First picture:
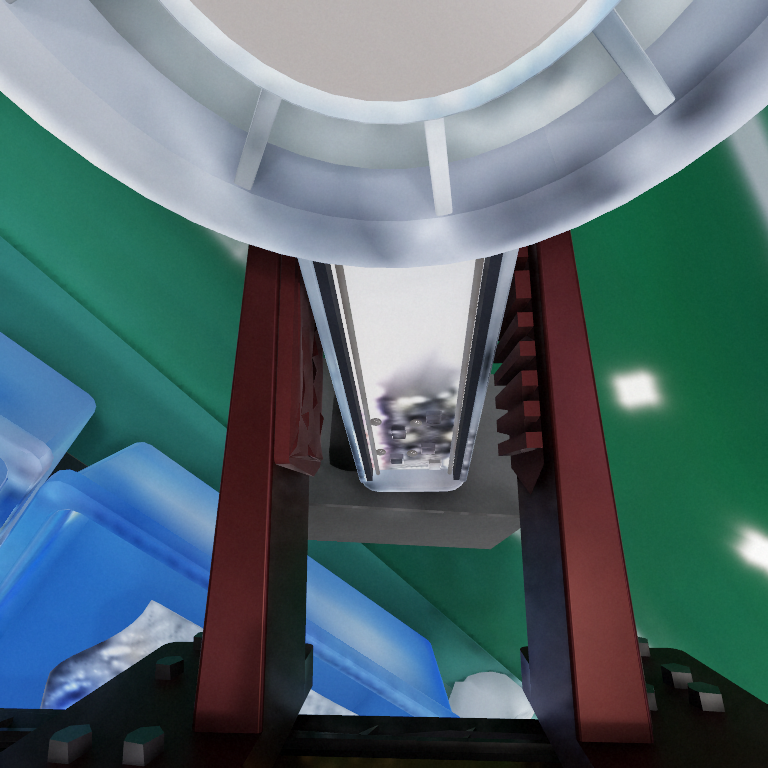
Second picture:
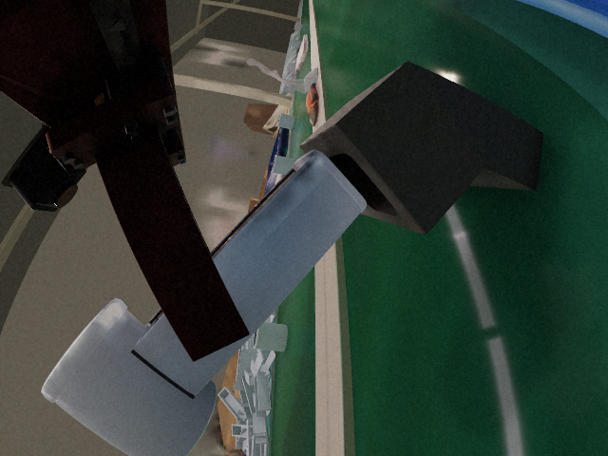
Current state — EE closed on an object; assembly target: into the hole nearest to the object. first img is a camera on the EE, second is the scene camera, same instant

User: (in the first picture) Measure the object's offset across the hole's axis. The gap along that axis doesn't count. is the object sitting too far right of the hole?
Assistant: yes
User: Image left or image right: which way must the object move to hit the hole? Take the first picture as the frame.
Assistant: Image left
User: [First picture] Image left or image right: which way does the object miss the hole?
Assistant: Image right
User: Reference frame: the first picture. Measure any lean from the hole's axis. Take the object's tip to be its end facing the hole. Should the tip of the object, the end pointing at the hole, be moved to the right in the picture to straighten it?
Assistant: No
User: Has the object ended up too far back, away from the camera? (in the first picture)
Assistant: No
